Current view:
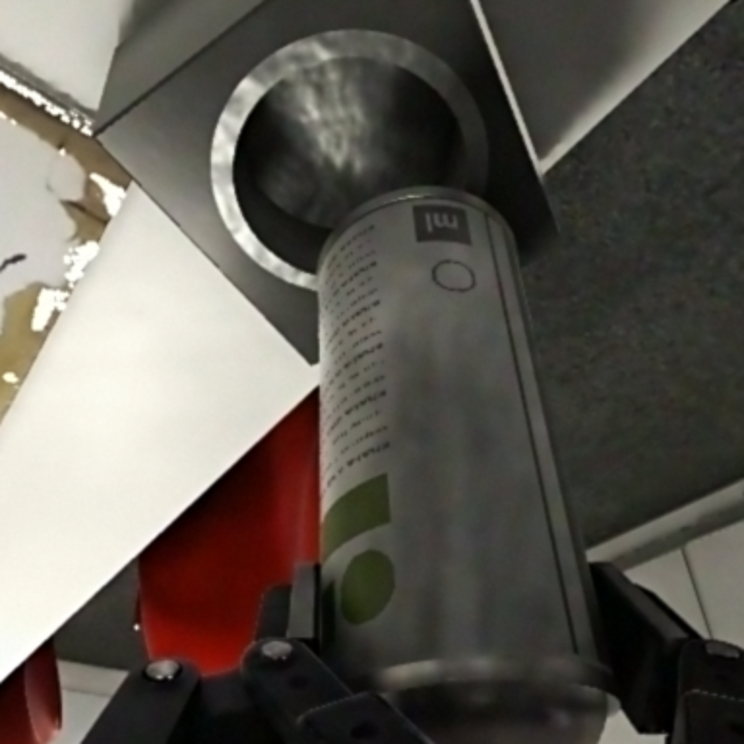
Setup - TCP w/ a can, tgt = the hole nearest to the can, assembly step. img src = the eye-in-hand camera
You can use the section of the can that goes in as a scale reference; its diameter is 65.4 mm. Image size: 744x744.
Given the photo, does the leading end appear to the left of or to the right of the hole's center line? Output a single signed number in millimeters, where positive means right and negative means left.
17.5

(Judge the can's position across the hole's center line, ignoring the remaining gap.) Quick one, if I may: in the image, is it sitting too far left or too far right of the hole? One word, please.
right

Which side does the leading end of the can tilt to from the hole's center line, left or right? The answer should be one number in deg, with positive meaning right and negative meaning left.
1

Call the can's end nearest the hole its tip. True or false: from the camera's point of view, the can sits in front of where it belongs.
False

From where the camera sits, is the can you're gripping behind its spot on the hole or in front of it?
Behind

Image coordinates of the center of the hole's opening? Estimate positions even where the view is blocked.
(350, 184)

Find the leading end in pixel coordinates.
(416, 278)

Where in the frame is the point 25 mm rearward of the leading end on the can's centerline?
(422, 334)

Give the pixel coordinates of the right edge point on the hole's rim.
(467, 167)

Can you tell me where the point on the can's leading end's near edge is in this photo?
(410, 187)

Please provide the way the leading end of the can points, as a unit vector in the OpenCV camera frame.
[-0.03, -0.86, 0.51]

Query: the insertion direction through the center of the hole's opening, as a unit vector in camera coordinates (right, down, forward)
[-0.04, -0.86, 0.51]

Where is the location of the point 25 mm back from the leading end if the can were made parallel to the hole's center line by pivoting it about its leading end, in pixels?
(423, 333)

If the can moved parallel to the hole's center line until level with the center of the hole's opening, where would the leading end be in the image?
(413, 260)
